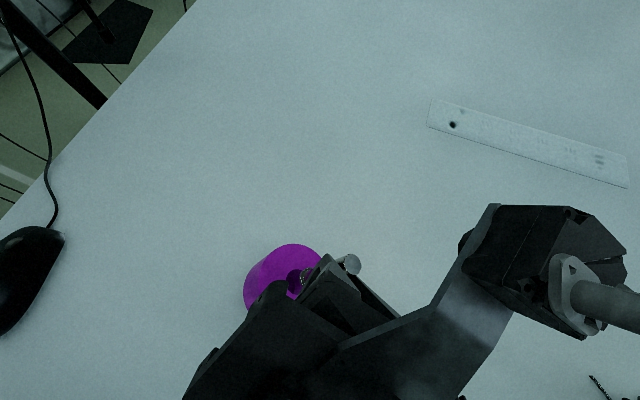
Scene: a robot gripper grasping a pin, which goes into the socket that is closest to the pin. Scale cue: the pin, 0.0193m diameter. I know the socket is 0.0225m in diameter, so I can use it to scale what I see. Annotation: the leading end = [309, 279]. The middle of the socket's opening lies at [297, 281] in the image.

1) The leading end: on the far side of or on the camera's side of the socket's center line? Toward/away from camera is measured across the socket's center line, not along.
far side

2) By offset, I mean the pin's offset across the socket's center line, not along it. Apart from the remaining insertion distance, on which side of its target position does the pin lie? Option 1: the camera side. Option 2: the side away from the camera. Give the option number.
2

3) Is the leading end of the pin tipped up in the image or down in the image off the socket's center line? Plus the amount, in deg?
1° up

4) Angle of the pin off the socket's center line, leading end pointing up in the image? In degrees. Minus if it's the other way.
+1
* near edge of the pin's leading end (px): [299, 283]
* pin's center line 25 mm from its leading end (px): [323, 274]
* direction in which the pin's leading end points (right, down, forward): [-0.47, 0.40, 0.79]
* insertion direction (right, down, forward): [-0.47, 0.41, 0.78]
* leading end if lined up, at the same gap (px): [306, 277]
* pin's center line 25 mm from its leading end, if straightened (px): [323, 274]
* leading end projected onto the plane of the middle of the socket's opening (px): [299, 283]
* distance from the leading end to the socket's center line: 2 mm
